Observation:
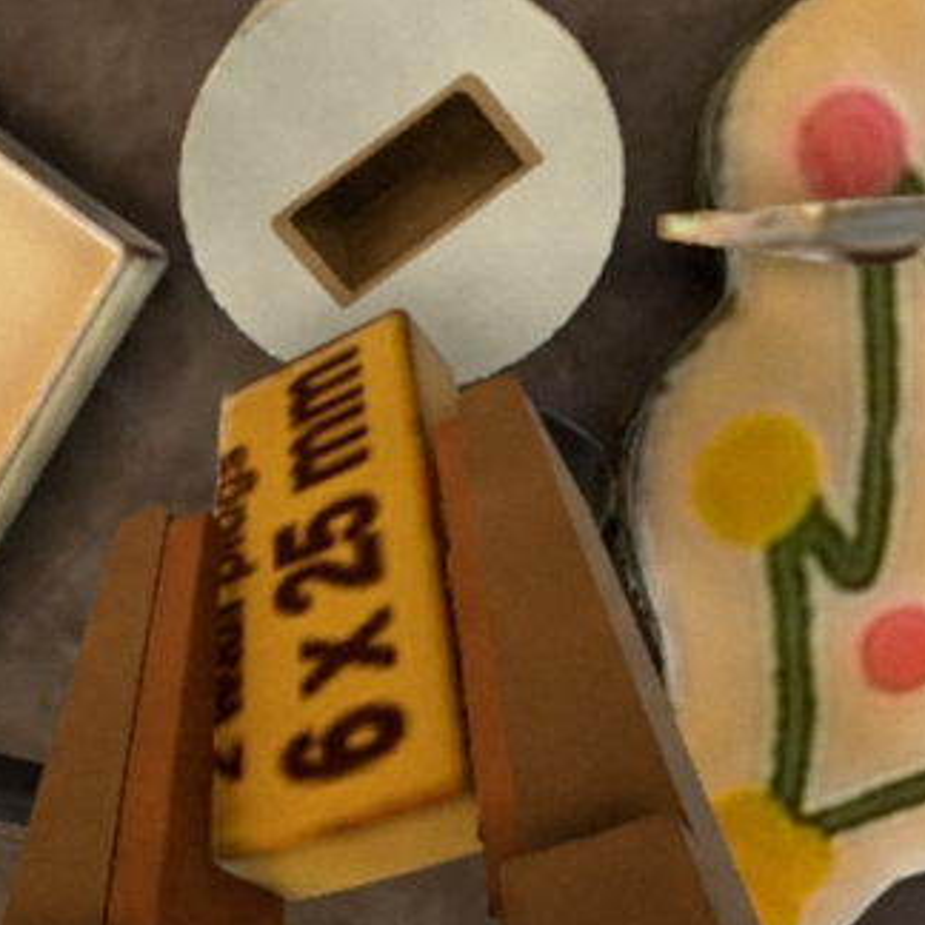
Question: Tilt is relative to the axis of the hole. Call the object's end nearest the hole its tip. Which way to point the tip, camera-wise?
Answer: Away from the camera.
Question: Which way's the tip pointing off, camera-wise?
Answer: Toward the camera.
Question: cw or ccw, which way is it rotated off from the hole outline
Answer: cw
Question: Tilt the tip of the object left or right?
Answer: Left
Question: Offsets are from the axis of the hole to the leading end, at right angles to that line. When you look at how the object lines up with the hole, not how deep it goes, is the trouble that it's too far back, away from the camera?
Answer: Yes
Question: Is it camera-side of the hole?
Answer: No.
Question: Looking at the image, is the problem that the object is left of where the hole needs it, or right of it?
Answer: It's left of it.
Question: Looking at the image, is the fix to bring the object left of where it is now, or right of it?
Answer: The fix is to bring it right.
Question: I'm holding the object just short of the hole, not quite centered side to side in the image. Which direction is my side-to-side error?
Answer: Leftward.
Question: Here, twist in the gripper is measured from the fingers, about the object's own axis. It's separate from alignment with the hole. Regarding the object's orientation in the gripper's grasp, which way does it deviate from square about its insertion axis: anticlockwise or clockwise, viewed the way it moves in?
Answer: Anticlockwise
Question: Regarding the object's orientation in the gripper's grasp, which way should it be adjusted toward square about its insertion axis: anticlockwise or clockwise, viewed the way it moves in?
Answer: Clockwise
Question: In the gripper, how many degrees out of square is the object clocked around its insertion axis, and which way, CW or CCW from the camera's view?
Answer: 6° CCW
